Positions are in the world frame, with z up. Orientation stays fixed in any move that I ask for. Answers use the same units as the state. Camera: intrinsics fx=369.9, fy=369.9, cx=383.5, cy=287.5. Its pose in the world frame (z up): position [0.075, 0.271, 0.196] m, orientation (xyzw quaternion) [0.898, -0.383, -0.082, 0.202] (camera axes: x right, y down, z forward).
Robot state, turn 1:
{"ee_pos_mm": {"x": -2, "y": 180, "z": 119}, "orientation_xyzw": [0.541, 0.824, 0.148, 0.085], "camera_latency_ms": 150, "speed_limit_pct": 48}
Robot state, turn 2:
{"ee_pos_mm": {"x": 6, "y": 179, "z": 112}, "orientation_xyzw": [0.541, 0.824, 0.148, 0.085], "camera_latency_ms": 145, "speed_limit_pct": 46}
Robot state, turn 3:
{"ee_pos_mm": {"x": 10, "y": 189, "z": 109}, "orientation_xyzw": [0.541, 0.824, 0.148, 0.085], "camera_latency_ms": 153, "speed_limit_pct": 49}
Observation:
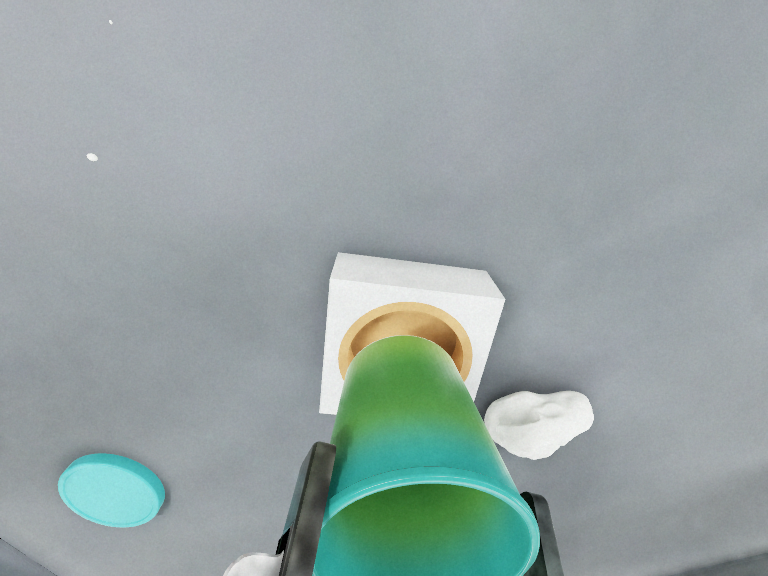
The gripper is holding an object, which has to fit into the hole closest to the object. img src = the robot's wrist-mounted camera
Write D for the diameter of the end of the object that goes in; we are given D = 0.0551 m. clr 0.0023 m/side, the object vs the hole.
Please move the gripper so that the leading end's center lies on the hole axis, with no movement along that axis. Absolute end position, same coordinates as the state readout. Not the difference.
{"x": 10, "y": 184, "z": 109}

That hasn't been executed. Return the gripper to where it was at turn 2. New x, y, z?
{"x": 6, "y": 179, "z": 112}
